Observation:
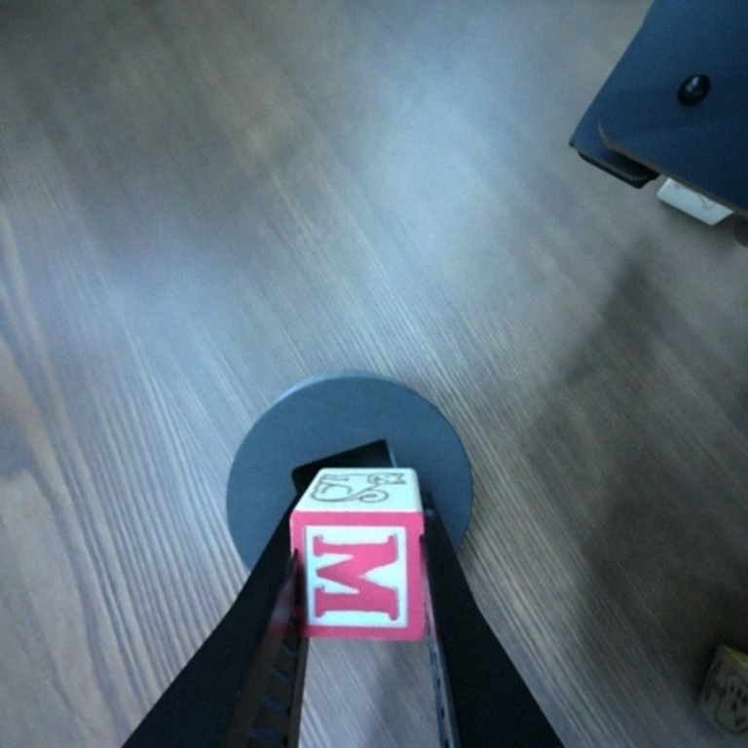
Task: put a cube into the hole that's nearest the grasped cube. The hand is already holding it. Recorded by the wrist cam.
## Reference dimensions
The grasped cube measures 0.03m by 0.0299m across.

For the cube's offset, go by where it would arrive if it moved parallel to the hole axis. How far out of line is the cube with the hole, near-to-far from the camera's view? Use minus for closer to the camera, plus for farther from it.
-1.3 mm
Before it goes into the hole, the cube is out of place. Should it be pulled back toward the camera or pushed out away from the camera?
Pushed out
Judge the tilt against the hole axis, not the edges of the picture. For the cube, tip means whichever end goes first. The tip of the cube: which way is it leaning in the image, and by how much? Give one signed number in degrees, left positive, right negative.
-10°
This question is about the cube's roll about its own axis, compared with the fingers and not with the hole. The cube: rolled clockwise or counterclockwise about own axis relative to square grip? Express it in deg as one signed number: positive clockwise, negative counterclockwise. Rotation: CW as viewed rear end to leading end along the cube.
+2
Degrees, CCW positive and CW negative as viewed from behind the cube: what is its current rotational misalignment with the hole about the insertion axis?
-16°
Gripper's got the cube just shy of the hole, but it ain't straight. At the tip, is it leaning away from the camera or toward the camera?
Away
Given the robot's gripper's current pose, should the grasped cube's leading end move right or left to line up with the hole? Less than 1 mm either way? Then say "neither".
Left
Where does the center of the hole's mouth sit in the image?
[354, 500]
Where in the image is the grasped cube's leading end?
[368, 516]
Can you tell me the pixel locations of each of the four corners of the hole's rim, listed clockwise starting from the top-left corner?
[288, 469], [387, 437], [416, 529], [320, 563]
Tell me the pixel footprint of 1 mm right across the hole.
2.9
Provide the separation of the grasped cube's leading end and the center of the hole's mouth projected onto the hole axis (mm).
16.7
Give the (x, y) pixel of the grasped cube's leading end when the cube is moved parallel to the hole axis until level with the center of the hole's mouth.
[363, 494]
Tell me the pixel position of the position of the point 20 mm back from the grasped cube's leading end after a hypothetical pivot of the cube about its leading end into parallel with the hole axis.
[375, 552]
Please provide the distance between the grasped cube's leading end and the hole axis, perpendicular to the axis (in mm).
3.8
